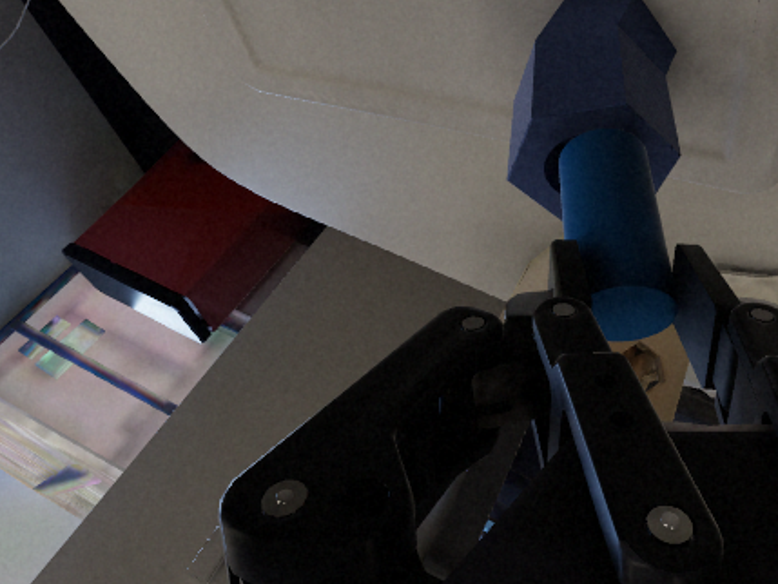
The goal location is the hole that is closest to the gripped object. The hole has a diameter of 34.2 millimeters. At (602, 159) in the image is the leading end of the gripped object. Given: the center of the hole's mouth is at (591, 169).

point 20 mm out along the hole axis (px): (593, 211)
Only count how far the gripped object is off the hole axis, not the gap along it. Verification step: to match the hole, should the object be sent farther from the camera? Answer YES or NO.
YES
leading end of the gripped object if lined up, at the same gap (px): (592, 186)
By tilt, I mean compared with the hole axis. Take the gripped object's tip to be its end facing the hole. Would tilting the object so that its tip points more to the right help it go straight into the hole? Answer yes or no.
yes
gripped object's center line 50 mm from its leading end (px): (620, 287)
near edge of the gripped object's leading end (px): (601, 127)
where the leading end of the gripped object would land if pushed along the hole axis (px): (601, 142)
